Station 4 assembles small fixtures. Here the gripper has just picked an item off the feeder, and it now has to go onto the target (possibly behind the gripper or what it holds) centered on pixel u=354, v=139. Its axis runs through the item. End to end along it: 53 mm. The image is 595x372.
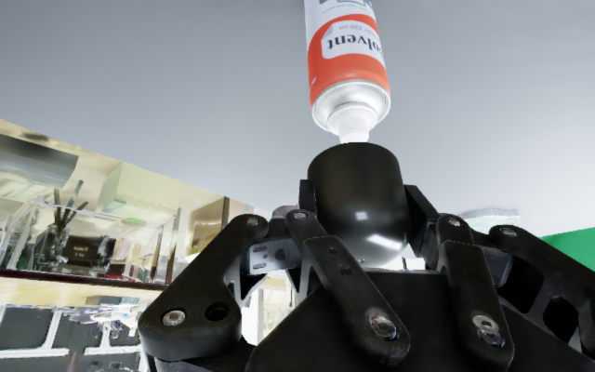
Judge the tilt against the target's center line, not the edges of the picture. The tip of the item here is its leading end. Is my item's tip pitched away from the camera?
Yes.

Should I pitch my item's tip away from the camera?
No.

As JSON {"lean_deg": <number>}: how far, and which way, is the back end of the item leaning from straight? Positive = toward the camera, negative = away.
{"lean_deg": 12}

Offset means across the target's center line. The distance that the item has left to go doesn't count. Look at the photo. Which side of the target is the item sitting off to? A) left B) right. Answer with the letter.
A

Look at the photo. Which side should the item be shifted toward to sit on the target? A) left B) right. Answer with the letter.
B

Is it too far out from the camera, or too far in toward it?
Too far in toward the camera, 3.1 mm.
